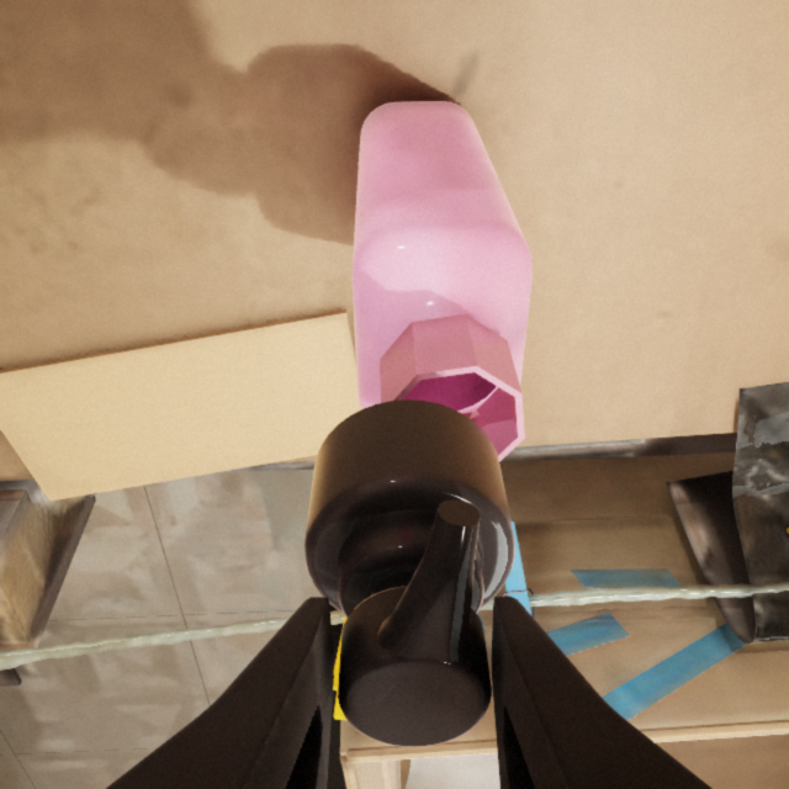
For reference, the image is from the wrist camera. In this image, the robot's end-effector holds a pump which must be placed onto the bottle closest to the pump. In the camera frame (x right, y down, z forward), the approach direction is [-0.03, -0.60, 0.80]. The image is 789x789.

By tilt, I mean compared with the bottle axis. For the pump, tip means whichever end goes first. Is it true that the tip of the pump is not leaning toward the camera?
Yes

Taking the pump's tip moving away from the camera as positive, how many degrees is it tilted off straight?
4.0°

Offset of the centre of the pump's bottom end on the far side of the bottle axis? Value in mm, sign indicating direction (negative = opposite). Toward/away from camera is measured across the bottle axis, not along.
1.8
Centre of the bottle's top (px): (454, 426)
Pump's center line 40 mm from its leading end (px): (413, 650)
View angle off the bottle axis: 39.3 degrees
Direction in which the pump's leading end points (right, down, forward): [-0.01, -0.54, 0.84]
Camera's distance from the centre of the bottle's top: 15.5 cm
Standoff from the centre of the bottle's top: 11.7 mm
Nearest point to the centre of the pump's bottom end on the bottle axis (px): (459, 465)
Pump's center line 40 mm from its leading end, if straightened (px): (418, 662)
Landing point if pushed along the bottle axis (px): (404, 438)
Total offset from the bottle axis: 10.3 mm
